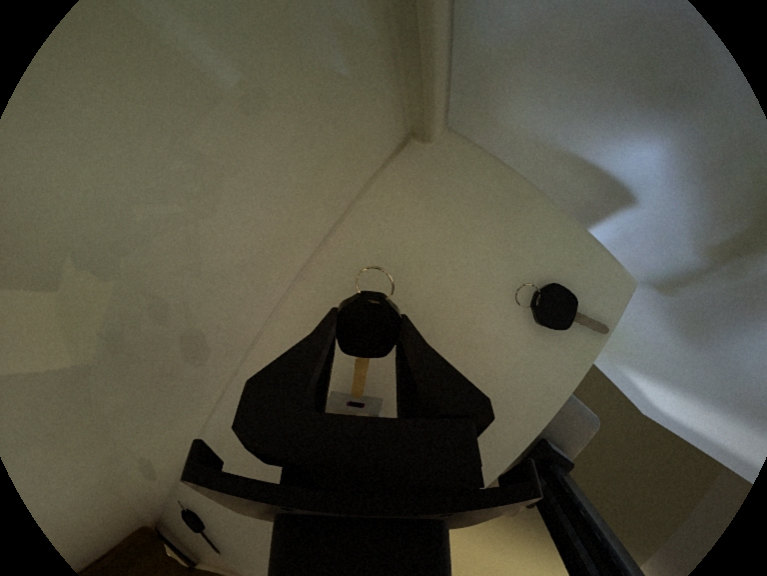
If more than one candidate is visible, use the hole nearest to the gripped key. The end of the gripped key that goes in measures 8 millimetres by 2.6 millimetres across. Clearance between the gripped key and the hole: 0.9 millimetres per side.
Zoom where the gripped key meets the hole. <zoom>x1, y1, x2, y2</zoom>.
<zoom>310, 350, 410, 450</zoom>
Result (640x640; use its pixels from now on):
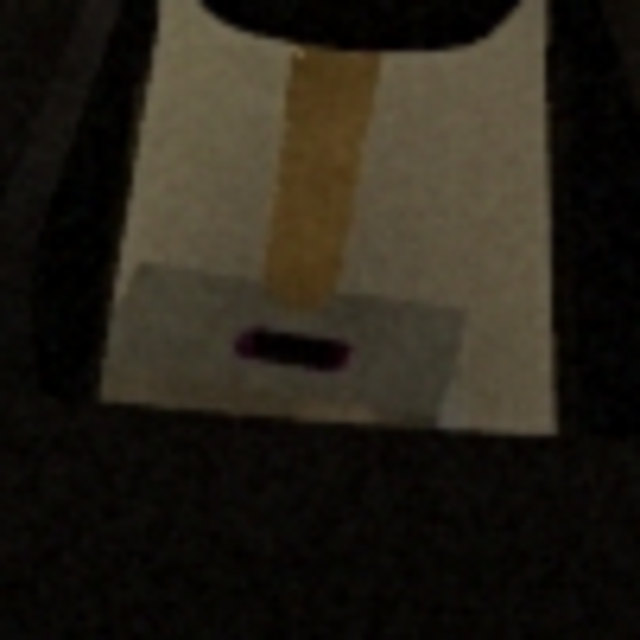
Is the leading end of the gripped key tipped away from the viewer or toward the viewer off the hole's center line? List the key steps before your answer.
If it were straight, the gripped key would be seen about 52° from end-on
It's seen about 40° from end-on
Its back end leans 52 - 40 = 12° toward the viewer, so its leading end points away from the viewer
Final answer: Away
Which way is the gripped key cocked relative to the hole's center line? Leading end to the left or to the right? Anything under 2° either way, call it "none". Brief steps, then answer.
Leading end at x=296, y=306
30 mm back along its center line: x=330, y=94
If it were straight, that would be at x=290, y=53
The difference has a component of 38.4 px to the right
At about 10.82 px/mm, that's 38.4 / 10.82 = 3.5 mm
Its back end leans asin(3.5 / 30) = 7° that way, so its leading end points to the left
Final answer: Left
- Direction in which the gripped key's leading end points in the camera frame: [-0.16, 0.87, 0.46]
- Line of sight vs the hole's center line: 51°
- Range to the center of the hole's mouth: 19.7 cm
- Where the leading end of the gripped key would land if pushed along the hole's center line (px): x=298, y=364
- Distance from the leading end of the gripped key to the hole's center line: 2.5 mm
